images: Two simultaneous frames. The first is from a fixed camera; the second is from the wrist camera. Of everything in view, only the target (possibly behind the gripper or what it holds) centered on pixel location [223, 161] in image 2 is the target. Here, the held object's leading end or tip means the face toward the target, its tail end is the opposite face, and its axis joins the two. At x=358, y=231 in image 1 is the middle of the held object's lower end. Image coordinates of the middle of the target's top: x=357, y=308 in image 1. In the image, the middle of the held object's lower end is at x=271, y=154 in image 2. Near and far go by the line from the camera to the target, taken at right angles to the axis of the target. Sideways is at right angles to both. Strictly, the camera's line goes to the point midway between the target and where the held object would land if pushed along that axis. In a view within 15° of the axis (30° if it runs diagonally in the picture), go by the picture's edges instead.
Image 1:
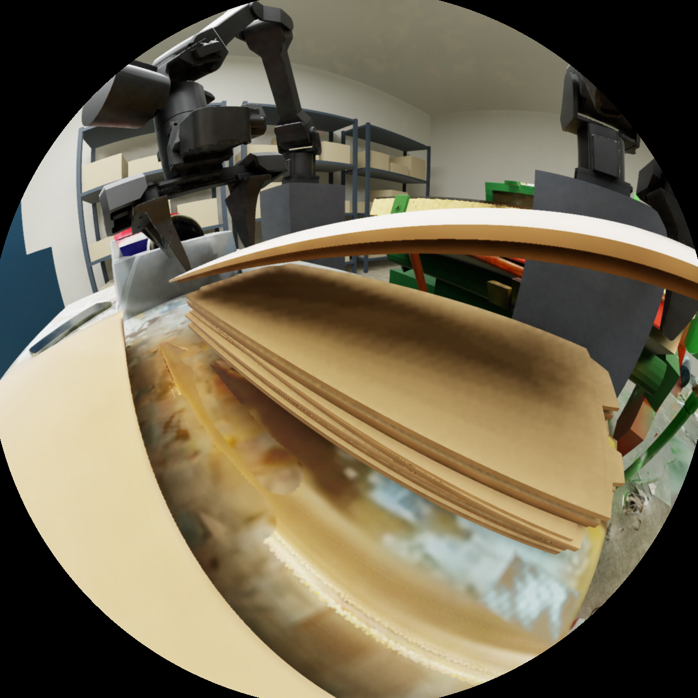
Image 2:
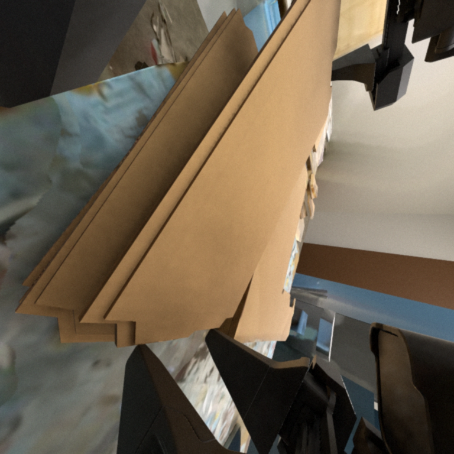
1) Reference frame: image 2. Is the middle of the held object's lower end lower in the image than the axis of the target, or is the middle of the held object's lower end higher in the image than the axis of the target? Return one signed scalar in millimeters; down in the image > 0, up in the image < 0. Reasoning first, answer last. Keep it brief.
Leading end at x=271, y=154, target at x=223, y=161
Gap along the axis ≈ 44.7 mm
Pushed straight on, it lands at x=229, y=163
Its miss has a component of 2.8 px down in the image
Scale that way ≈ 1.09 px/mm
Offset = 2.8 / 1.09 = 2.6 mm
Answer: 2.6
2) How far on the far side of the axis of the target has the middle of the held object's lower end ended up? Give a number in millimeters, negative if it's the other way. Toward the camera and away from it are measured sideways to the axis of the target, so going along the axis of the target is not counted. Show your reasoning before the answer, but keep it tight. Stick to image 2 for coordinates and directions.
Image 2: leading end at x=271, y=154, target at x=223, y=161
Image 1: leading end at x=358, y=231, target at x=357, y=308
Let g be the gap along the axis, d the offset away from image 2's camera, and s the offset downward in image 2
s ≈ 2.6 mm
In image 2 it looks 40.4 mm out along the axis: 0.79 g + 0.61 d - 0.01 s = 40.4
In image 1 it looks 38.1 mm out along the axis: 0.93 g - 0.36 d - 0.09 s = 38.1
Solving: g = 44.5 mm, d = 8.6 mm
Answer: 8.6
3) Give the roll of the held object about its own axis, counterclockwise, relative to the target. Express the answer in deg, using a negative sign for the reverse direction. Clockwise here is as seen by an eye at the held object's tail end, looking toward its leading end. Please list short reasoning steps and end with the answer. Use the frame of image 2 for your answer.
Across its leading end, its midline runs from x=248, y=67 to x=282, y=196
Matched to the target, that would run from x=248, y=66 to x=282, y=196
So it's rolled about 0°
Answer: 0
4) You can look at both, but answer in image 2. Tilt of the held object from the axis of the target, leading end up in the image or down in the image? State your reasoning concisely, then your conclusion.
Leading end at x=271, y=154
10 mm back along its center line: x=283, y=154
If it were straight, that would be at x=283, y=151
The difference has a component of 2.7 px down in the image
At about 1.35 px/mm, that's 2.7 / 1.35 = 2.0 mm
Its tail end leans asin(2.0 / 10) = 12° that way, so its leading end points up in the image
Answer: up
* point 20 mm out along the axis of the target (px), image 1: x=358, y=274
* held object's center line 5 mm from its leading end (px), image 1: x=356, y=221
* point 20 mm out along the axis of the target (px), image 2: x=241, y=157
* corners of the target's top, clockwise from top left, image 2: x=243, y=1, x=278, y=116, x=202, y=332, x=9, y=337
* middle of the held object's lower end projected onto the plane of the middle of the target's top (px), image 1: x=356, y=314
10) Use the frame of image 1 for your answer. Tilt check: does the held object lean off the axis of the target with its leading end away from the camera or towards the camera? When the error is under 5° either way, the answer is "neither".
neither
